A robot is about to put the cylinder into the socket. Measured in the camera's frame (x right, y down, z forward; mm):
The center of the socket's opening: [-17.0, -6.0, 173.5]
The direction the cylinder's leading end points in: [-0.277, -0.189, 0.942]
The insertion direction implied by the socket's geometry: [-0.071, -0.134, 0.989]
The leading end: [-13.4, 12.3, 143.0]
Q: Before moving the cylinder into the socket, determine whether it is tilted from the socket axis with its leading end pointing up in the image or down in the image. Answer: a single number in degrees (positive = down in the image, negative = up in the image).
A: -4

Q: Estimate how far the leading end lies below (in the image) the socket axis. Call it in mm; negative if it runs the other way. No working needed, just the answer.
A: 14.1

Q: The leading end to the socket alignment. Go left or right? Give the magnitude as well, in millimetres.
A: left, 1.3 mm

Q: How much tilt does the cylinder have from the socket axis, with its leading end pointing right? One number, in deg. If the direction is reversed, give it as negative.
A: -12
